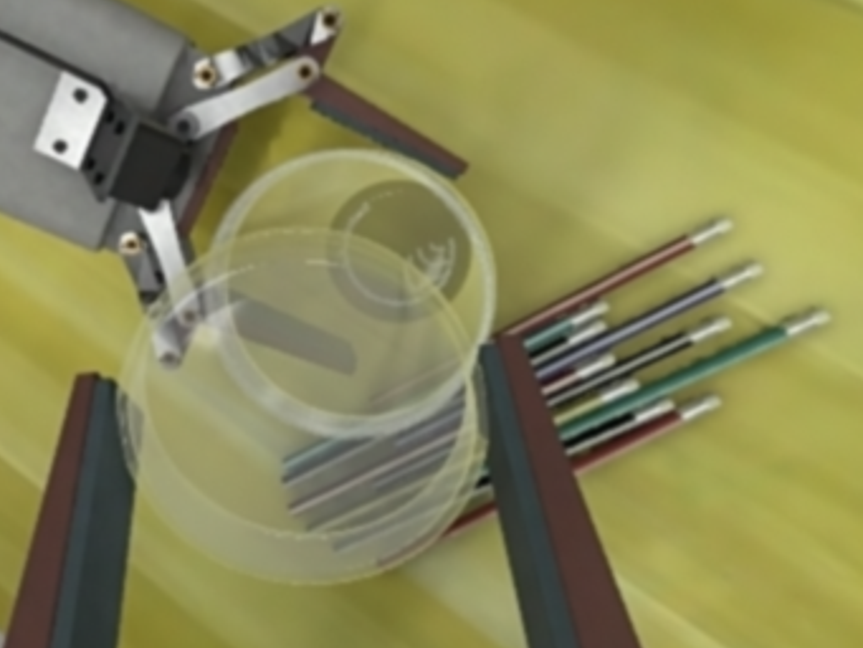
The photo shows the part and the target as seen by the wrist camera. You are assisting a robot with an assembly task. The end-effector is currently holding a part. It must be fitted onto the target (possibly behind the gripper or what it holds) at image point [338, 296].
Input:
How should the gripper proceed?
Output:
Tilt the part's back end 10 degrees left and 9 degrees up in the image, pivoting on its leading end. Shift the part 5.7 mm right and 19.3 mm up in the image. Then slide it straight on.
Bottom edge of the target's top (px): (336, 440)
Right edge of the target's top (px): (495, 302)
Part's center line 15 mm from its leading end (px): (296, 428)
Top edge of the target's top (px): (339, 147)
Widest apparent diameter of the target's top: 298 px
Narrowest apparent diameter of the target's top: 285 px
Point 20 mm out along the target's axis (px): (320, 310)
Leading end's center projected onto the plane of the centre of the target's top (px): (313, 378)
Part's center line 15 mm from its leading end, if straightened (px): (282, 416)
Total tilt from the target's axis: 13 degrees
